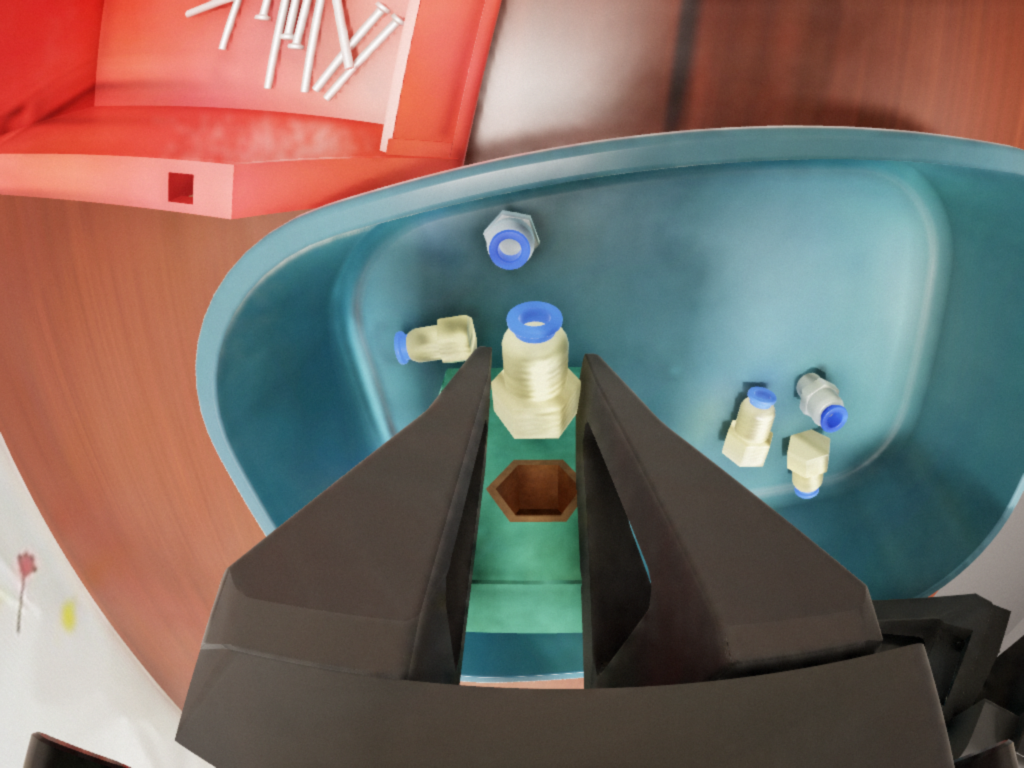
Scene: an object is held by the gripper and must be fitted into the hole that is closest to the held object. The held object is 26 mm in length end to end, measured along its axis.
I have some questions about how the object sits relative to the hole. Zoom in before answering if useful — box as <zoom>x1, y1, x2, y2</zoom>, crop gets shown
<zoom>370, 240, 730, 600</zoom>
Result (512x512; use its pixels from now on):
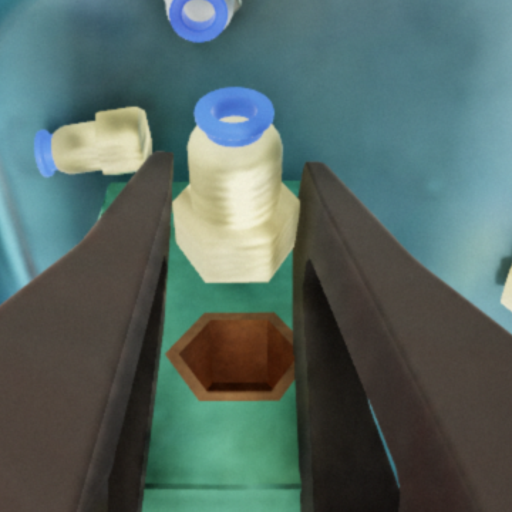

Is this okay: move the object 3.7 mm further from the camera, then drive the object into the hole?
No. That move goes the wrong way. Tilt the object's back end 12° further from the camera, pivoting on its leading end. Shift the object 3.7 mm nearer to the camera. Then guide it straight in.
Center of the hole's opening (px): [239, 353]
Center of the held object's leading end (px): [236, 244]
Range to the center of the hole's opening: 12.5 cm
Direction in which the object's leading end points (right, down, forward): [0.05, 0.73, 0.68]
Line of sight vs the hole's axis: 47°
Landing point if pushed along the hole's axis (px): [238, 339]
